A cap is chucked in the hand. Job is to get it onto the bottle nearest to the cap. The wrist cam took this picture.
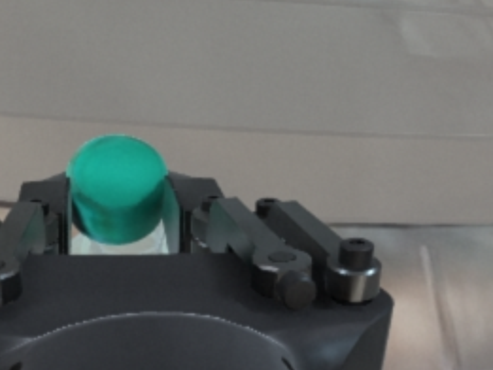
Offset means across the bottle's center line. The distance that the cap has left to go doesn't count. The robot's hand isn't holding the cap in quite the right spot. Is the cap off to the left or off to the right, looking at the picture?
It's off to the left.
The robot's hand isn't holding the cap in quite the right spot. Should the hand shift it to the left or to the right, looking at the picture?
It should shift it to the right.
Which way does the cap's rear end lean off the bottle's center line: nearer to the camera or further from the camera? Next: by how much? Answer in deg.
0°
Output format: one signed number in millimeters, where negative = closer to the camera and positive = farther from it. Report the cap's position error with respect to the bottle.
-3
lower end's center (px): [115, 204]
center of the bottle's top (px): [127, 227]
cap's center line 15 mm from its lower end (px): [117, 176]
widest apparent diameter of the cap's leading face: 98 px
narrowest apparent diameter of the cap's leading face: 80 px
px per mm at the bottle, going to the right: 3.0
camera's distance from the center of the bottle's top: 25.3 cm
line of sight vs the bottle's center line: 32°
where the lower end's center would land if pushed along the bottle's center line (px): [114, 235]
